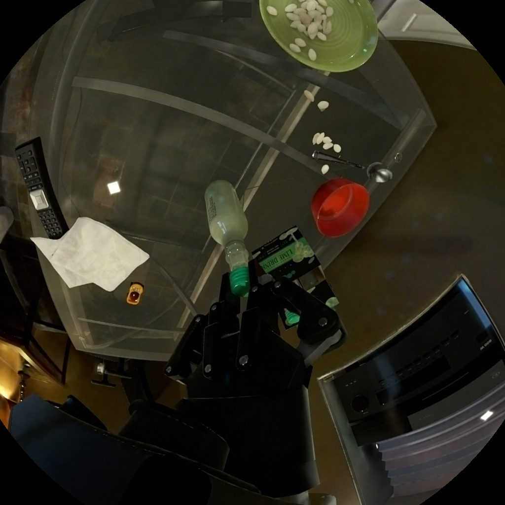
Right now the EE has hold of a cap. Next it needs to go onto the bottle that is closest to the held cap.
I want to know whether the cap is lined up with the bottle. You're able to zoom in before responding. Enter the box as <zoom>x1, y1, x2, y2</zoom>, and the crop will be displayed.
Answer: <zoom>200, 220, 300, 320</zoom>
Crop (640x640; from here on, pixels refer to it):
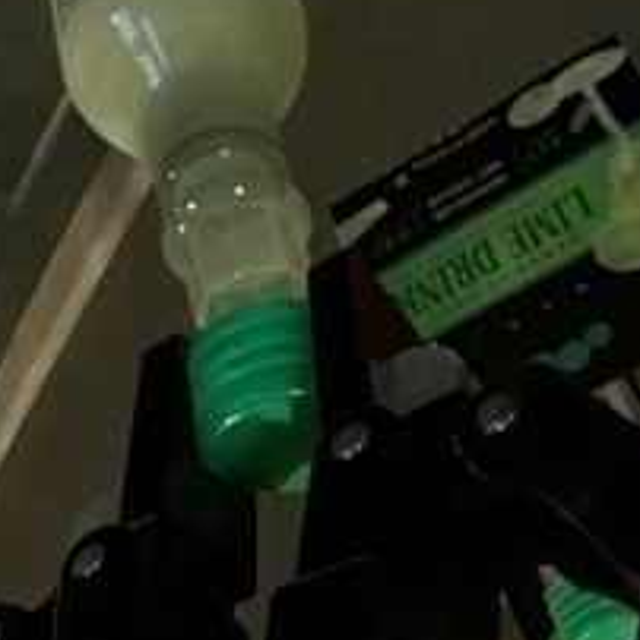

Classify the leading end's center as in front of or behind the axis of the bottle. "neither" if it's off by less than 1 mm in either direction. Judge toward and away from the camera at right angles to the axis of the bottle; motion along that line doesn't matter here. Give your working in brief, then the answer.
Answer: Leading end at [275, 350], bottle at [257, 307]
Gap along the axis ≈ 14.8 mm
Pushed straight on, it lands at [254, 277]
Its miss has a component of 29.8 px toward the viewer
Scale that way ≈ 4.15 px/mm
Offset = 29.8 / 4.15 = 7.2 mm
Final answer: In front

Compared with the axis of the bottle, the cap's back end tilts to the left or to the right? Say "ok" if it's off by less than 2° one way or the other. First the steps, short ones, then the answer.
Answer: Leading end at [275, 350]
10 mm back along its center line: [283, 405]
If it were straight, that would be at [290, 403]
The difference has a component of 6.9 px to the left
At about 7.04 px/mm, that's 6.9 / 7.04 = 1.0 mm
Its back end leans asin(1.0 / 10) = 6° that way, so its leading end points to the right
Final answer: Left
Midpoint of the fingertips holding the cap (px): [280, 340]
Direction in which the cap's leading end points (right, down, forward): [-0.15, -0.71, 0.68]
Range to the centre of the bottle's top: 21.2 cm
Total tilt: 6°
